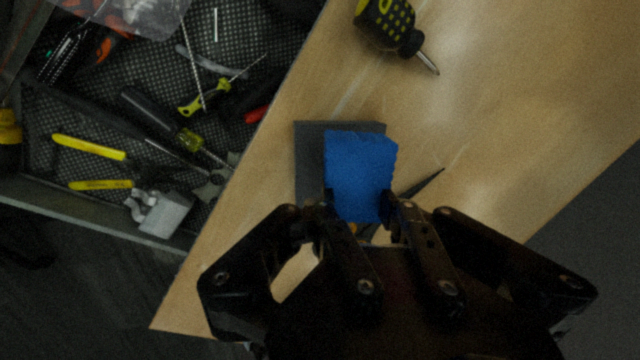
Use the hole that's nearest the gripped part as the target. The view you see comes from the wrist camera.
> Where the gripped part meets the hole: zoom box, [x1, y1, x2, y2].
[260, 60, 440, 240]
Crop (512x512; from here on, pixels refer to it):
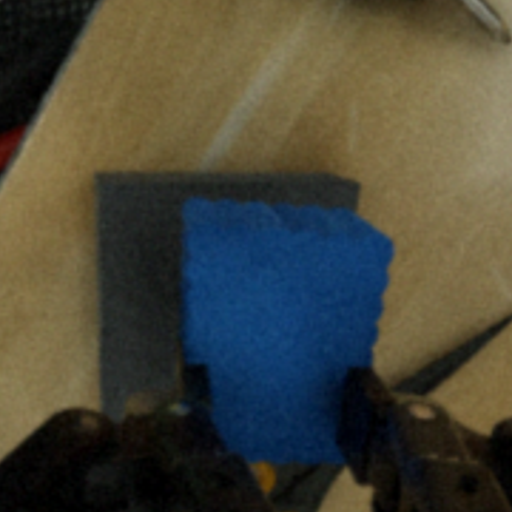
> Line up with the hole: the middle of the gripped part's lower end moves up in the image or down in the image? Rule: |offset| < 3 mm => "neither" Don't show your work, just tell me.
Down
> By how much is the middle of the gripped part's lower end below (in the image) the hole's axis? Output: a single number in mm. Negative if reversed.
-14.8
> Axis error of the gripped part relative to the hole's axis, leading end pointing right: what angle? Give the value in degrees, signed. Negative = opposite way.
+10
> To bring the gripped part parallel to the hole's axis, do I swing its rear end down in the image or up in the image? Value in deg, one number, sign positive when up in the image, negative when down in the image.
0
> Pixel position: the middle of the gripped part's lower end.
(259, 310)
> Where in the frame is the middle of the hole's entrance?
(247, 320)
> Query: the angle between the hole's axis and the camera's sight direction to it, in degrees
28°
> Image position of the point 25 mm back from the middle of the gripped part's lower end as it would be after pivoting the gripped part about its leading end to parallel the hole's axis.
(292, 346)
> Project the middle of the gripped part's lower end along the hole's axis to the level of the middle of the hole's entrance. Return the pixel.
(231, 279)
